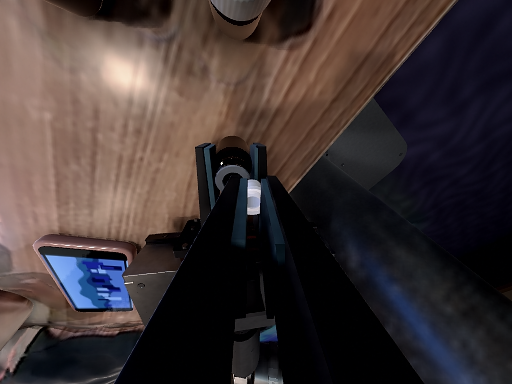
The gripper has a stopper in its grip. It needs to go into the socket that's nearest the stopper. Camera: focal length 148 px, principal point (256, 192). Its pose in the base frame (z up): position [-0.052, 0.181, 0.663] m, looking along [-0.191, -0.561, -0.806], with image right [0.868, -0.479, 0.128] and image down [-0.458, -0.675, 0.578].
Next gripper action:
Swing the stopper's back end 5° right and 4° closer to the camera, pivoting on its leading end. Move the stopper 9.8 mm left and 2.3 mm closer to the camera. Then push it straight in.

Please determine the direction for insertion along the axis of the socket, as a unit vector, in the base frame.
[0.00, 0.00, -1.00]

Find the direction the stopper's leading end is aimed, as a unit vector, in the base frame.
[0.11, 0.02, -0.99]

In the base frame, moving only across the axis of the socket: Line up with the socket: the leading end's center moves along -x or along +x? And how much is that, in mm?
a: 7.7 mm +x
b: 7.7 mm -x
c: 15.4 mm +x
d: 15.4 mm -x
b
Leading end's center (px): (252, 186)
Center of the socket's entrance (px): (233, 182)
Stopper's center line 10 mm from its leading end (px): (252, 199)
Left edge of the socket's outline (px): (223, 182)
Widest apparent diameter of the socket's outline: 21 px
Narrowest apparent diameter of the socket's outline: 17 px
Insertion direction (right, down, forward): [-0.13, -0.58, 0.81]
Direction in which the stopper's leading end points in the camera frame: [-0.04, -0.64, 0.77]
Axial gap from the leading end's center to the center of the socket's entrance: 3.1 mm
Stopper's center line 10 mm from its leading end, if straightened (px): (254, 198)
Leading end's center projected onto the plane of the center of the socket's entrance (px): (251, 183)
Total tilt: 7°
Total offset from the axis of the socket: 10.1 mm
